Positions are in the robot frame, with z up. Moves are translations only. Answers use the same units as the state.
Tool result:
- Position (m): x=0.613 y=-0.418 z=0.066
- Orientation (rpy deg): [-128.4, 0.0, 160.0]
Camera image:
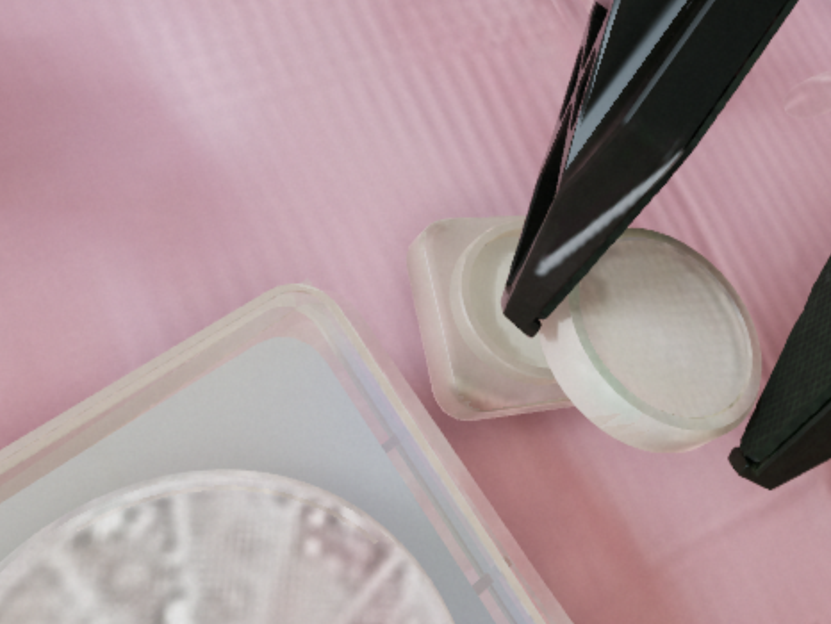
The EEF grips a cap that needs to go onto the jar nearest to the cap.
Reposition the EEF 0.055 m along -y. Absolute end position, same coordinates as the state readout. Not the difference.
x=0.613 y=-0.473 z=0.066
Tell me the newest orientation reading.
[-128.4, 0.0, 160.0]
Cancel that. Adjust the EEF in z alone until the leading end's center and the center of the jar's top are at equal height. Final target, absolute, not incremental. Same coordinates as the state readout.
x=0.613 y=-0.418 z=0.048
